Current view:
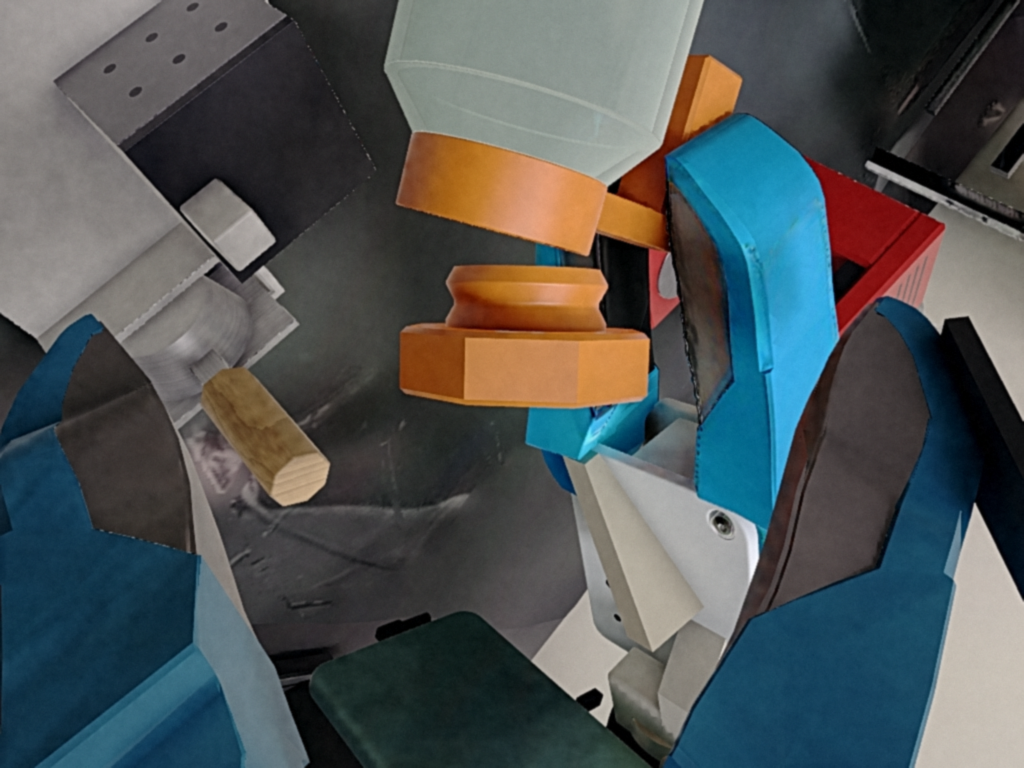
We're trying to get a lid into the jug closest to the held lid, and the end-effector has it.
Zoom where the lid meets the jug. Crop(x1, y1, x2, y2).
crop(310, 130, 730, 550)
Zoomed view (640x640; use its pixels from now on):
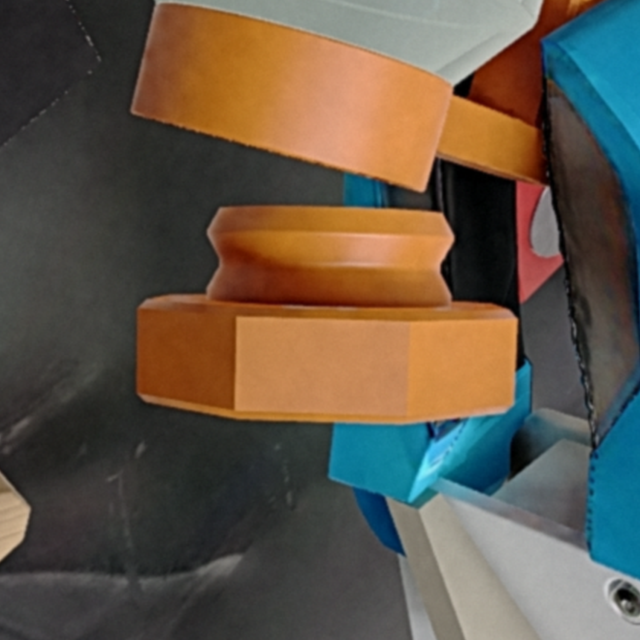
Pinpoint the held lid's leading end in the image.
(331, 211)
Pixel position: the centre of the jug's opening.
(278, 153)
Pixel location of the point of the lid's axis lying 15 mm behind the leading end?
(327, 334)
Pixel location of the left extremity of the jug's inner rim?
(162, 121)
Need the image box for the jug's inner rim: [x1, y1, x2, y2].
[162, 121, 392, 183]
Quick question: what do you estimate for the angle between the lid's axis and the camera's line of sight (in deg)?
88
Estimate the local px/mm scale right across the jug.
7.6
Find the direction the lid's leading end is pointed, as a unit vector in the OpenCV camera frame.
[0.03, -0.99, -0.11]
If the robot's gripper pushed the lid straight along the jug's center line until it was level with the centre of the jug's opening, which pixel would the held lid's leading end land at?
(342, 169)
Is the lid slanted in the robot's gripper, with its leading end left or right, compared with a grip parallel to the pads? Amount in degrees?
2° right
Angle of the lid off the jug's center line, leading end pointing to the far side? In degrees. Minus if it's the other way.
4
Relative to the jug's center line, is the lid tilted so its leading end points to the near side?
No
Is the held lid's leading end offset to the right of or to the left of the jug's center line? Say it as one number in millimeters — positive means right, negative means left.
8.3
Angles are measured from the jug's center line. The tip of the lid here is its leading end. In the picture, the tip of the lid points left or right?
left
